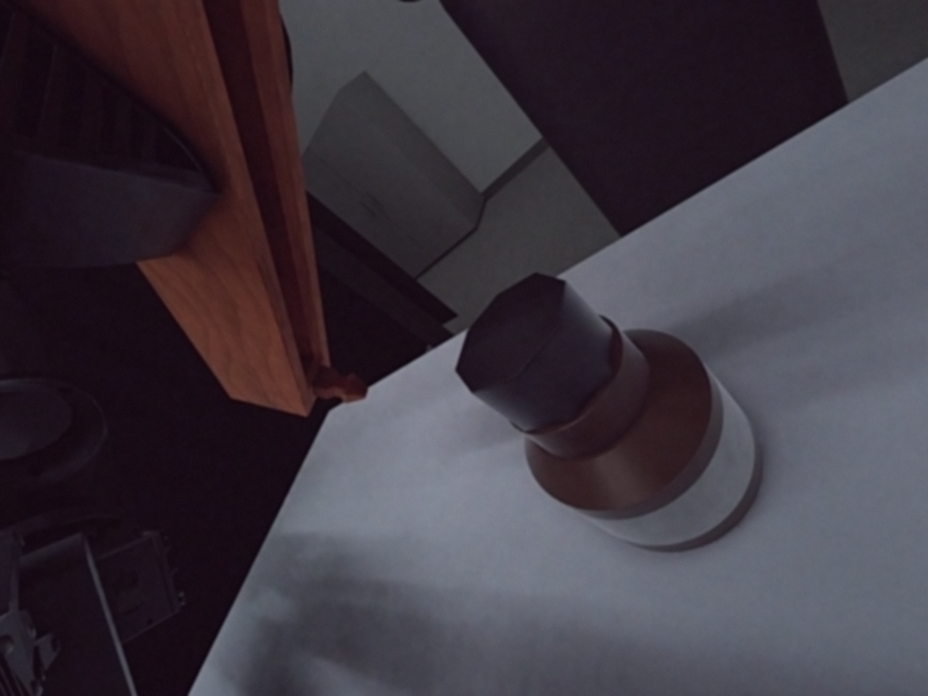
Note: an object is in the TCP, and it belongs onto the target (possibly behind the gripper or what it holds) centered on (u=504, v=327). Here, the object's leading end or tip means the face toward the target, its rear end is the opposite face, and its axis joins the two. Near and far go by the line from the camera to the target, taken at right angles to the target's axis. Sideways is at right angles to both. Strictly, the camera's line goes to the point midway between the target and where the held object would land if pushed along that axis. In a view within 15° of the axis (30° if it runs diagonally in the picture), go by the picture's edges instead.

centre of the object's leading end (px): (372, 213)
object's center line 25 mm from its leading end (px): (221, 167)
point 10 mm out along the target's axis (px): (472, 300)
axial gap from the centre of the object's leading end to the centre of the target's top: 35.5 mm
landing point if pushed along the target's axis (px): (511, 333)
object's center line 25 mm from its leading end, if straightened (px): (225, 86)
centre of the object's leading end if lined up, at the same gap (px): (372, 212)

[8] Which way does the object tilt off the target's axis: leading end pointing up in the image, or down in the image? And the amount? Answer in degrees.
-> up, 24 degrees

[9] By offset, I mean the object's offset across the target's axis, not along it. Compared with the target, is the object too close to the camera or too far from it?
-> Too close

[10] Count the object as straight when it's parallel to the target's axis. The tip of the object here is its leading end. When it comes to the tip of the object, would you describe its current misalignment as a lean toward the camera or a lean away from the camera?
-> Toward

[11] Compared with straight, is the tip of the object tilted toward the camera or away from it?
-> The tip is tilted 16° toward the camera.
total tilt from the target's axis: 29 degrees
